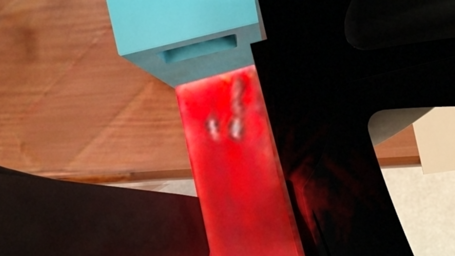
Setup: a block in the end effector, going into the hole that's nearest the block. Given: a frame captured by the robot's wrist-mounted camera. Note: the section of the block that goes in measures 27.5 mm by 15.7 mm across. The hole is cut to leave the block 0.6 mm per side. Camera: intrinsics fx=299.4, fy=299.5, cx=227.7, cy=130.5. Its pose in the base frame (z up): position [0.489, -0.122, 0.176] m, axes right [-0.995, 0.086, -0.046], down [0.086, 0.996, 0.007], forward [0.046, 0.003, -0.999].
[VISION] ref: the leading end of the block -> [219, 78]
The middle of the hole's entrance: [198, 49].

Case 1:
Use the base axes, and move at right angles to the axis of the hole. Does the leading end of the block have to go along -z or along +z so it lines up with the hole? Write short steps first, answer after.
Move right ≈ -4.9 mm, along [-0.99, -0.14, -0.06]
Move farther from the camera ≈ 9.4 mm, along [0.06, 0.01, -1.00]
z: -4.9 × -0.06 + 9.4 × -1.0 = -9.1 mm
Final answer: -z

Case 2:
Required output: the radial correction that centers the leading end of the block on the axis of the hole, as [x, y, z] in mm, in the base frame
[5.4, 0.7, -9.1]

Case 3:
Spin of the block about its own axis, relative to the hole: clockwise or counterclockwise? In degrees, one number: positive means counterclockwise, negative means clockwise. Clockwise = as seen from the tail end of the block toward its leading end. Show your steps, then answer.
Across its leading end, its midline runs from [181, 88] to [259, 67]
Matched to the hole, that would run from [179, 87] to [259, 69]
So it's rolled about 9° counterclockwise
Final answer: 9

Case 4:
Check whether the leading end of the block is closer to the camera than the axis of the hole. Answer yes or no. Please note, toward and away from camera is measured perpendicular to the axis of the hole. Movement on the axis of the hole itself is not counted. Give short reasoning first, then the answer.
Leading end at [219, 78], hole at [198, 49]
Gap along the axis ≈ 13.7 mm
Pushed straight in, it lands at [210, 38]
Its miss has a component of 8.1 px closer to the camera
Scale that way ≈ 0.86 px/mm
Offset = 8.1 / 0.86 = 9.4 mm
Final answer: Yes

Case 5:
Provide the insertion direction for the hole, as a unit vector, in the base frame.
[0.14, -0.99, 0.00]

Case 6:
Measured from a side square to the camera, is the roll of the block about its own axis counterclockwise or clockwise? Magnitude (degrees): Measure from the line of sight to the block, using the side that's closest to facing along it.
Counterclockwise, 11 deg

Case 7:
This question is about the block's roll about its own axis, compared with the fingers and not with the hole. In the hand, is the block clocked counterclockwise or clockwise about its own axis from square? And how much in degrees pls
Counterclockwise, 2 deg

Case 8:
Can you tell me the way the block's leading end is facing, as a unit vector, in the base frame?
[0.13, -0.99, -0.07]

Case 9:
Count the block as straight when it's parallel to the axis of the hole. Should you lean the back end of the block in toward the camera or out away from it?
away

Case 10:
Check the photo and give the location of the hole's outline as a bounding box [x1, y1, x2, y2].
[154, 33, 237, 63]

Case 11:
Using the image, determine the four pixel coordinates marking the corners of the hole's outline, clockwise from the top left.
[154, 53], [236, 33], [237, 47], [166, 63]

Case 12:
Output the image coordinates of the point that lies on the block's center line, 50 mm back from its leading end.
[252, 227]

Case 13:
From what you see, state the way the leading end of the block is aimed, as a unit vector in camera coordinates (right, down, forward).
[-0.21, -0.97, 0.07]

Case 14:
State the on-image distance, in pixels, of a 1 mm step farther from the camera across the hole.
0.8

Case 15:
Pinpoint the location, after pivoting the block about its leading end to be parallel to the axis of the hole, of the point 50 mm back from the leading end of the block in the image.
[252, 224]
